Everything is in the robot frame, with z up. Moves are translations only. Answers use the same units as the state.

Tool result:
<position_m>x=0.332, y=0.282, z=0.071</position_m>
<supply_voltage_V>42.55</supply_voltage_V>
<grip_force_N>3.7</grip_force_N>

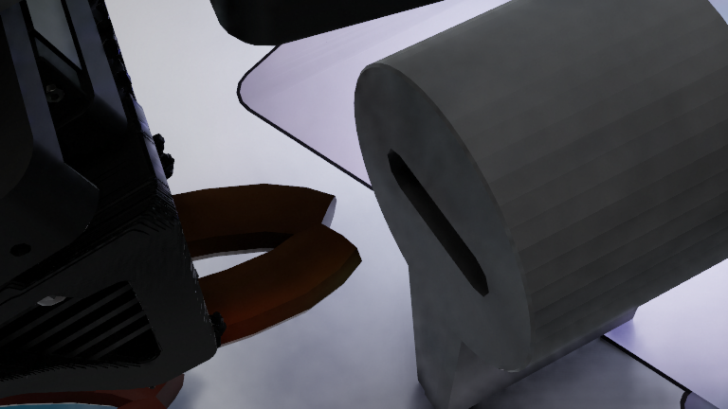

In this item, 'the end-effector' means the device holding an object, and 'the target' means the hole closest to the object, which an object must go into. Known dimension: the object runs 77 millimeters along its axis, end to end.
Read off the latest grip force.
3.7 N
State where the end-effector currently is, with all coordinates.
x=0.332, y=0.282, z=0.071
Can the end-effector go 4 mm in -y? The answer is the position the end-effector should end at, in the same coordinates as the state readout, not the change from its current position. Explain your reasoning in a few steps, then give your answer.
Now at x=0.332, y=0.282, z=0.071
Move by x=0.000, y=-0.004, z=0.000
x: 0.332 + 0.000 = 0.332
y: 0.282 - 0.004 = 0.278
z: 0.071 + 0.000 = 0.071
Answer: x=0.332, y=0.278, z=0.071
